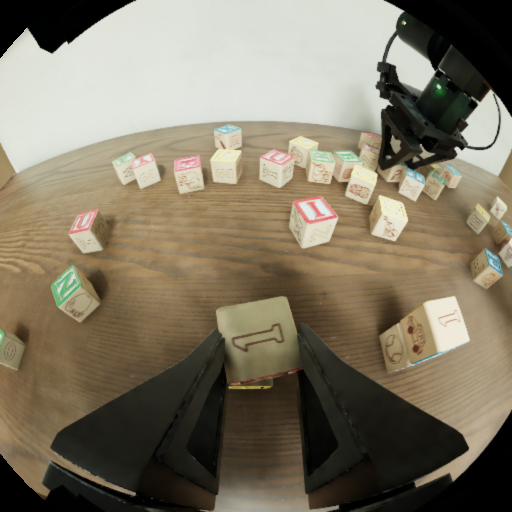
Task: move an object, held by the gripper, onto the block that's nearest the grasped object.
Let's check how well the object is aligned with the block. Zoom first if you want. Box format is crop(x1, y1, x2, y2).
crop(180, 260, 350, 430)
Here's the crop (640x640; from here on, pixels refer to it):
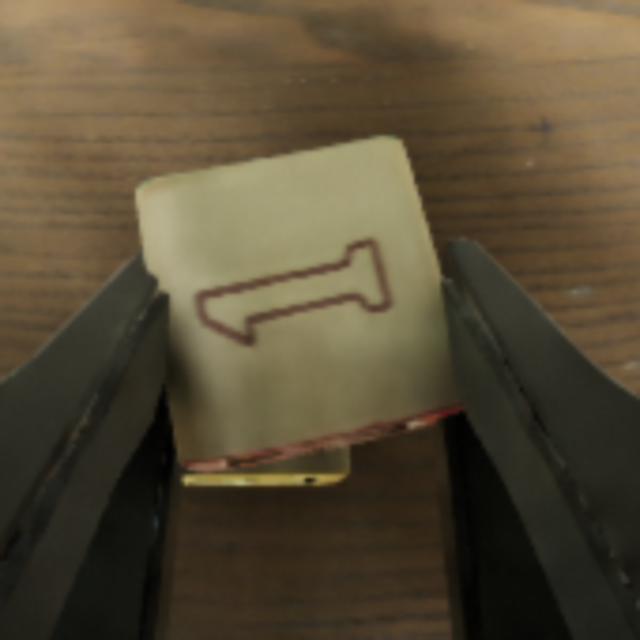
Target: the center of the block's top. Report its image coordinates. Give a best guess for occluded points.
[238, 372]
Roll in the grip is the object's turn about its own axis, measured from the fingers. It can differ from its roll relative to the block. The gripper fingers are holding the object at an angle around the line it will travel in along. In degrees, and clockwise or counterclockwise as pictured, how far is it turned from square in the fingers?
12 degrees, counterclockwise
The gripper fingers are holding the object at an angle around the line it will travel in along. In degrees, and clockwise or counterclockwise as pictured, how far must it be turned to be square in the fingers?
12 degrees, clockwise
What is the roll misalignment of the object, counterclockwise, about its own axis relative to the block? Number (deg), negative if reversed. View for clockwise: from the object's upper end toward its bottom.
10
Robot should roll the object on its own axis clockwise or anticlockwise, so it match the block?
clockwise
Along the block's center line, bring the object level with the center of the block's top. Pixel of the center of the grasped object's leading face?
[291, 355]
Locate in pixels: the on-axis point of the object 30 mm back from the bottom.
[300, 291]
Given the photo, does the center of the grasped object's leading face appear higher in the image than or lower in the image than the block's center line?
higher
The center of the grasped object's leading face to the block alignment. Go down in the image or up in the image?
down
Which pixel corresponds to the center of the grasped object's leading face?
[292, 343]
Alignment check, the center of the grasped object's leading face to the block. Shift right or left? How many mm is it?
left, 7.4 mm
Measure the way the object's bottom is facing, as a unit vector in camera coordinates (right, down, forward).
[-0.02, 0.57, 0.82]
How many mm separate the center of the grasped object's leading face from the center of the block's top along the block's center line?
Hard to tell when looking along the axis: probably 4 to 18 mm. A side view would settle it.
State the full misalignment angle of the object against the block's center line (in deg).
2 degrees
